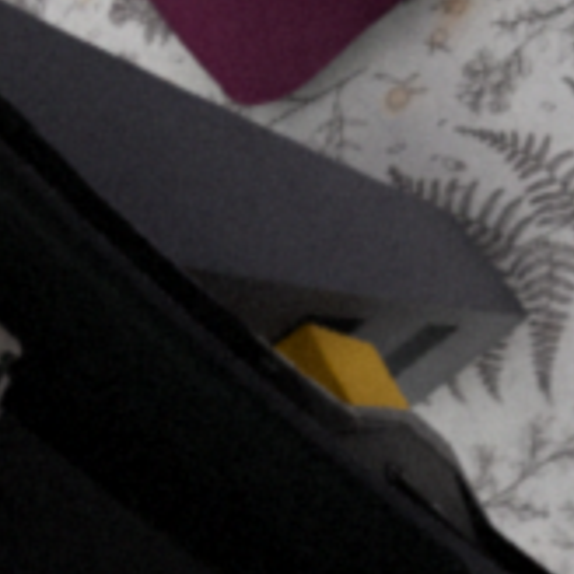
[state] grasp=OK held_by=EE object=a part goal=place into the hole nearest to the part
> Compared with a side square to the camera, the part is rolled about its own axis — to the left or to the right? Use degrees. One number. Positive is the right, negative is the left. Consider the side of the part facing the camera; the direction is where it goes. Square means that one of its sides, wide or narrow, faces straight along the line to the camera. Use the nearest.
-24

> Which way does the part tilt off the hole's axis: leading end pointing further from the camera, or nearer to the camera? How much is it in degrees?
further, 9°

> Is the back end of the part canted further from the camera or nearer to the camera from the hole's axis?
nearer

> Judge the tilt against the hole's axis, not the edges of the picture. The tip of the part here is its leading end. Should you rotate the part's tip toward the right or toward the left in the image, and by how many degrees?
Toward the left, 4°

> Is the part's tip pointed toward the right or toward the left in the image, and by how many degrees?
Toward the right, 4°

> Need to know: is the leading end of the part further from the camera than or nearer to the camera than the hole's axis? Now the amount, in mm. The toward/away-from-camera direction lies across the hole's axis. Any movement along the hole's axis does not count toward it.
Hard to tell from this view: somewhere between 16.0 mm nearer and 4.0 mm nearer. I'd look again from closer, or from another side.
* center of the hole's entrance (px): [283, 360]
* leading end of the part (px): [290, 369]
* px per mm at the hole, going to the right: 5.1
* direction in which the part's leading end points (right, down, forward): [-0.42, -0.64, 0.64]
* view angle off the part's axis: 67°
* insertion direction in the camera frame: [-0.52, -0.69, 0.51]
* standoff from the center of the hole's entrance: 3.8 mm
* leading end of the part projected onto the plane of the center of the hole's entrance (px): [279, 353]
